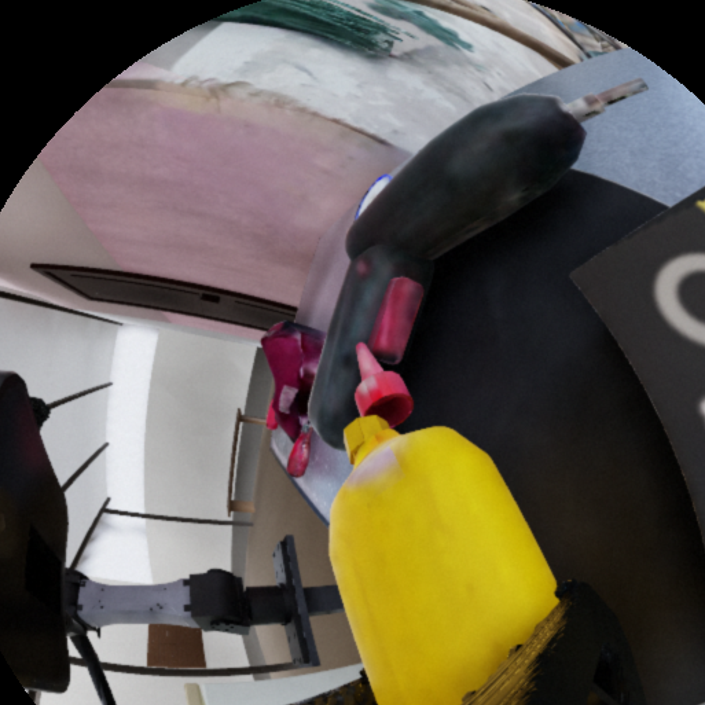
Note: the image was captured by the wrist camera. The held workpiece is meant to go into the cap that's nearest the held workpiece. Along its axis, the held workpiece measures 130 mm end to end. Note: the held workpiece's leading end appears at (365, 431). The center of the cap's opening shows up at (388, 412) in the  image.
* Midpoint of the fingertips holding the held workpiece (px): (491, 645)
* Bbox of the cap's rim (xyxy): [365, 396, 410, 427]
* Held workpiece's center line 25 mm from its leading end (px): (389, 498)
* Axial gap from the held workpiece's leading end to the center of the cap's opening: 7.4 mm
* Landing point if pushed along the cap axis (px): (359, 413)
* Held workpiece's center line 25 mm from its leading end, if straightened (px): (390, 501)
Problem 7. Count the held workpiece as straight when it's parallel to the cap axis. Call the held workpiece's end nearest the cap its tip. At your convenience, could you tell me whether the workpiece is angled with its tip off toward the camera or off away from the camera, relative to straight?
Away
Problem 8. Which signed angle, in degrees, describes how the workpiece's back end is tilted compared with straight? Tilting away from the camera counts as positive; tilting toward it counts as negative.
-5°
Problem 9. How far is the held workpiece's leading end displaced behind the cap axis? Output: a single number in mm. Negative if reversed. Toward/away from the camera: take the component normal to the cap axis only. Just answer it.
-5.7
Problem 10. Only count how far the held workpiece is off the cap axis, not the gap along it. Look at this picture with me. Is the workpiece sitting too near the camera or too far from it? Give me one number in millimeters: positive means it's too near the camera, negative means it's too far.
+5.7 mm
